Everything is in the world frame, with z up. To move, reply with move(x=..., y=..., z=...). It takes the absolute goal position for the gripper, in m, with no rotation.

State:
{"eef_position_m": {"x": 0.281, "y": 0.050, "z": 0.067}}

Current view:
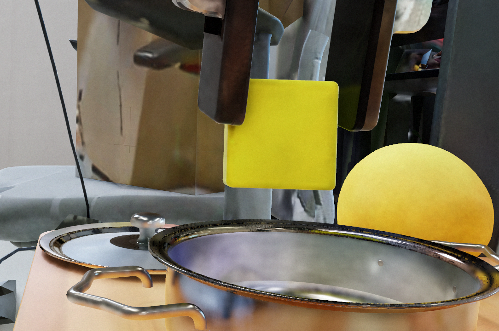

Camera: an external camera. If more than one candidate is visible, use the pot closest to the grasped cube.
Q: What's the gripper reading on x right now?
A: 0.281 m
